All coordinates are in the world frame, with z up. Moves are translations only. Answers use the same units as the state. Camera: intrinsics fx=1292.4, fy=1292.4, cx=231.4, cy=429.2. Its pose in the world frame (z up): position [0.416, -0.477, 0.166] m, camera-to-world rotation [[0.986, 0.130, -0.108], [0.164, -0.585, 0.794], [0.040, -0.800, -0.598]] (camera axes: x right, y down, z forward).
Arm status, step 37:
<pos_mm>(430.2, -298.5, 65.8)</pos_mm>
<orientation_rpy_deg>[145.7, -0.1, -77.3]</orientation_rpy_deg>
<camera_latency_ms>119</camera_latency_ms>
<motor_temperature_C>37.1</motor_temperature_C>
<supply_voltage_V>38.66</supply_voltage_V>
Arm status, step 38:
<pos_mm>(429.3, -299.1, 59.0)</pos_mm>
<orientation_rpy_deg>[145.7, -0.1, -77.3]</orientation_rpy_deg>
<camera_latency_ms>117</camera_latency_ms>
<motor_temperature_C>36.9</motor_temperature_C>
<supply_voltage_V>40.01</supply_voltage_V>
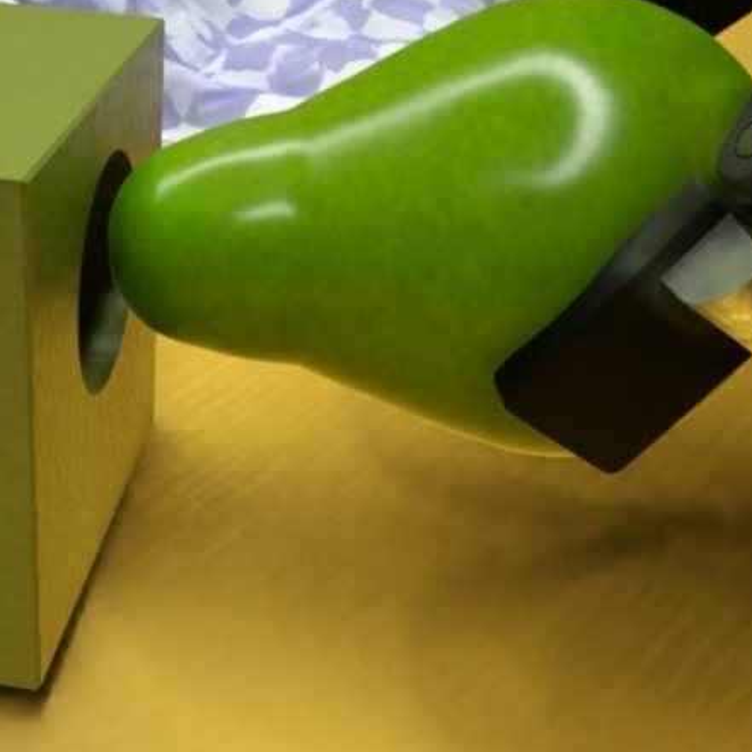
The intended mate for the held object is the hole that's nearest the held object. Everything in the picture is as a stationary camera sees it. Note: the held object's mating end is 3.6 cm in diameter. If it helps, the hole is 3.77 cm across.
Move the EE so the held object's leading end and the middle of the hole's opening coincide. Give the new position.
(428.3, -295.5, 52.2)
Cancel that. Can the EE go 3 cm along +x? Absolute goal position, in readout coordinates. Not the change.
(459.3, -299.1, 59.0)
